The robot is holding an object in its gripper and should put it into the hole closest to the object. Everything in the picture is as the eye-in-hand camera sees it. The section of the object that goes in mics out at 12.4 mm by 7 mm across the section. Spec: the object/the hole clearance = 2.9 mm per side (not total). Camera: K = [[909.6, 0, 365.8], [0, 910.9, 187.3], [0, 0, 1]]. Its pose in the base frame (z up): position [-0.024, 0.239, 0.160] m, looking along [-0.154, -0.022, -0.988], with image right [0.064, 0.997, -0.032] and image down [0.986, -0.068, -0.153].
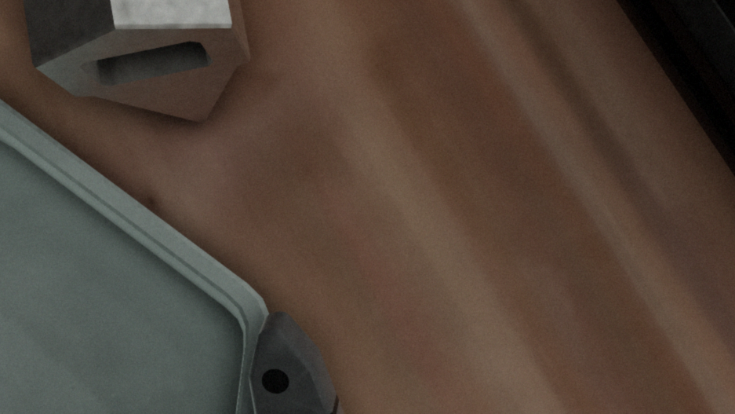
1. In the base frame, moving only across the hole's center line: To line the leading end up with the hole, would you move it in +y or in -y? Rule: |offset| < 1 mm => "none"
-y
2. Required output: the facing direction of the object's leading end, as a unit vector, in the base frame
[-0.90, -0.15, 0.42]
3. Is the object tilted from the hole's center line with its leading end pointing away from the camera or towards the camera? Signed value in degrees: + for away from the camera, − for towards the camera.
-24.1
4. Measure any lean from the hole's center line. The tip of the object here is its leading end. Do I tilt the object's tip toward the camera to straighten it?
No.
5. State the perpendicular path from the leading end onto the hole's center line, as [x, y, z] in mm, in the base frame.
[1.5, -11.3, 1.0]
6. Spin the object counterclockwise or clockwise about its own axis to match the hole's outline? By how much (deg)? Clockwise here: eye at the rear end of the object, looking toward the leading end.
Clockwise, 7.7°
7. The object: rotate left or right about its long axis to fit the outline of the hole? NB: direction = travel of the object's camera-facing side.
Right
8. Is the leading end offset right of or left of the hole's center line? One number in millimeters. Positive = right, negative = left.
11
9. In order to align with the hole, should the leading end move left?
Yes
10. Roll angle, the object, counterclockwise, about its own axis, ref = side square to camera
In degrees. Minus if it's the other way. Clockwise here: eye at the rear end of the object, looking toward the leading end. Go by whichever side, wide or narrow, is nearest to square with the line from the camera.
16.1
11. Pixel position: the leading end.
[272, 319]
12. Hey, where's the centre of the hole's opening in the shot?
[148, 64]
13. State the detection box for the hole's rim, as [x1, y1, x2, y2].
[75, 39, 215, 87]
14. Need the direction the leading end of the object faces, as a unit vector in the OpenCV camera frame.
[-0.22, -0.94, -0.27]
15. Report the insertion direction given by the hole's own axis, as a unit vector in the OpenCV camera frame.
[-0.20, -0.97, 0.16]
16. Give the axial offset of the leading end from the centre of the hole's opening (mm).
41 mm
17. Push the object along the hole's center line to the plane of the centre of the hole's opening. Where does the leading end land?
[223, 51]
